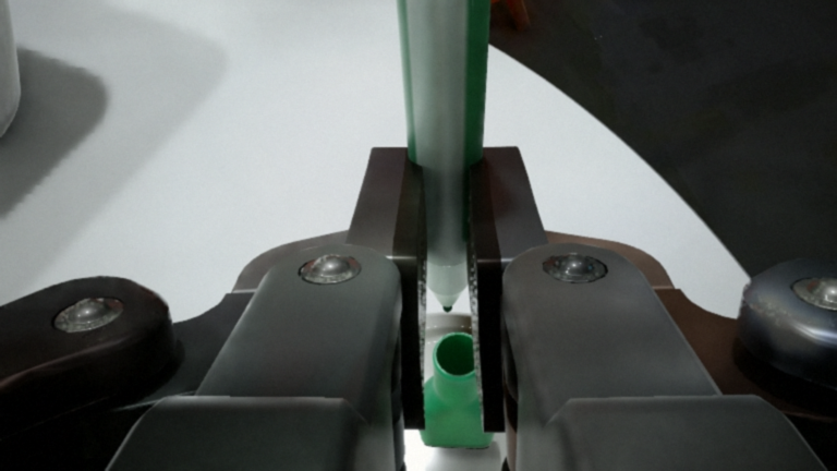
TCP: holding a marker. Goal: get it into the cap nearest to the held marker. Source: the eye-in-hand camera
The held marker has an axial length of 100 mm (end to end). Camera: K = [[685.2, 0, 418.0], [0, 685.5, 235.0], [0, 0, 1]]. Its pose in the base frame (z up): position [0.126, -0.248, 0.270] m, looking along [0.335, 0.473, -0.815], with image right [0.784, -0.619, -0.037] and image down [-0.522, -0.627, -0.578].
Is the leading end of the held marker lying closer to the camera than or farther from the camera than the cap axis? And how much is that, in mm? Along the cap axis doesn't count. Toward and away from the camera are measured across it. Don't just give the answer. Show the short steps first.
Leading end at (447, 312), cap at (458, 354)
Gap along the axis ≈ 14.1 mm
Pushed straight in, it lands at (447, 345)
Its miss has a component of 9.0 px farther from the camera
Scale that way ≈ 4.35 px/mm
Offset = 9.0 / 4.35 = 2.1 mm
Final answer: 2.1 mm farther
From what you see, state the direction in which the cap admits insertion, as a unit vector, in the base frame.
[0.00, 0.00, -1.00]
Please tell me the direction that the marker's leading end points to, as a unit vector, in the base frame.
[0.01, 0.01, -1.00]
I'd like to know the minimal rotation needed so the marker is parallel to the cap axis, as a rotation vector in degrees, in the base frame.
[0, 1, 0]
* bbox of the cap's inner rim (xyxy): [435, 334, 480, 375]
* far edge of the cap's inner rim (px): (458, 334)
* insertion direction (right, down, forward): [0.04, 0.58, 0.81]
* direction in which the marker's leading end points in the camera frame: [0.04, 0.57, 0.82]
